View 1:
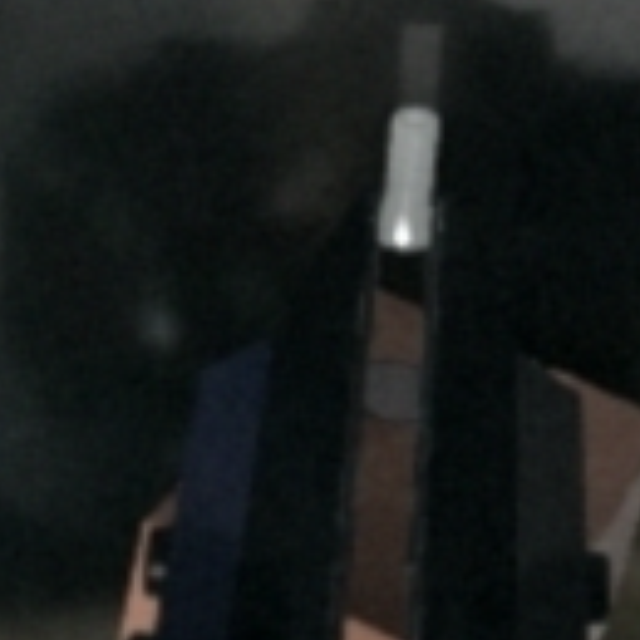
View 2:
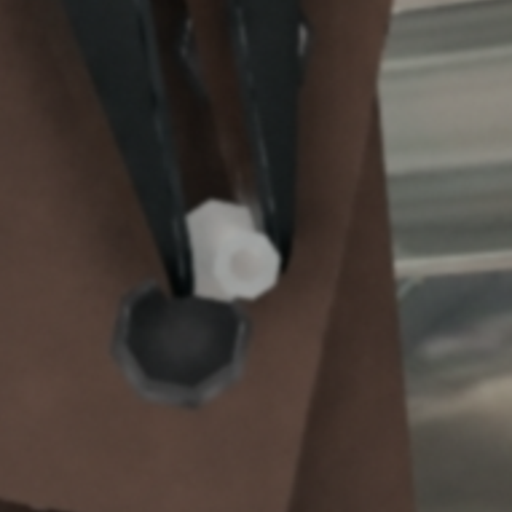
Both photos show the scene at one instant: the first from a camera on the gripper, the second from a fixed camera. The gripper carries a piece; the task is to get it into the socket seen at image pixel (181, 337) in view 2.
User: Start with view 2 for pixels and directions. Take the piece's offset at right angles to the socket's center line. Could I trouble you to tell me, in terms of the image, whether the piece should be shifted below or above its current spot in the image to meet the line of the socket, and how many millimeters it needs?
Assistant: Below, 7.6 mm

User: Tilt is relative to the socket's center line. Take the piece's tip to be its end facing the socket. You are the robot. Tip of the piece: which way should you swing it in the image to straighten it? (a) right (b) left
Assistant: a

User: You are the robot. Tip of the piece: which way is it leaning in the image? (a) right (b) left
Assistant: b

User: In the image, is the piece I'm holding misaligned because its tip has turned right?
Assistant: No

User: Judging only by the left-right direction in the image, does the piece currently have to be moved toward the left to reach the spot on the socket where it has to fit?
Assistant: Yes
